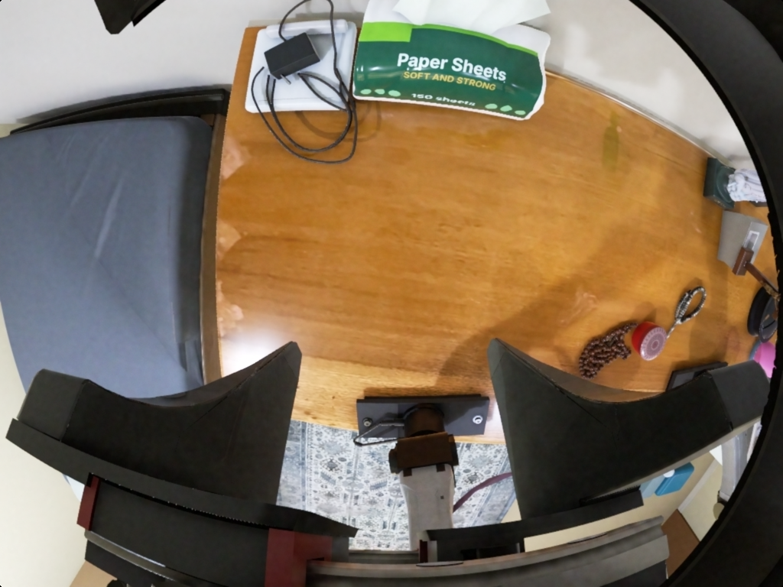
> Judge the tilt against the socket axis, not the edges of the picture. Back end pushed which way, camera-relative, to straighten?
Away from the camera.

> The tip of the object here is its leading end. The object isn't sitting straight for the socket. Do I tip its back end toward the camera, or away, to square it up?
Away

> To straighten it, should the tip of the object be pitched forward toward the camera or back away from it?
The tip should be pitched forward toward the camera.

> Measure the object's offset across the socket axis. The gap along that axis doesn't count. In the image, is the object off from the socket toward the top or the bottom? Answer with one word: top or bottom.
bottom

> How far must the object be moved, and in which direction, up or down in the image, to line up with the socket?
31.3 mm up
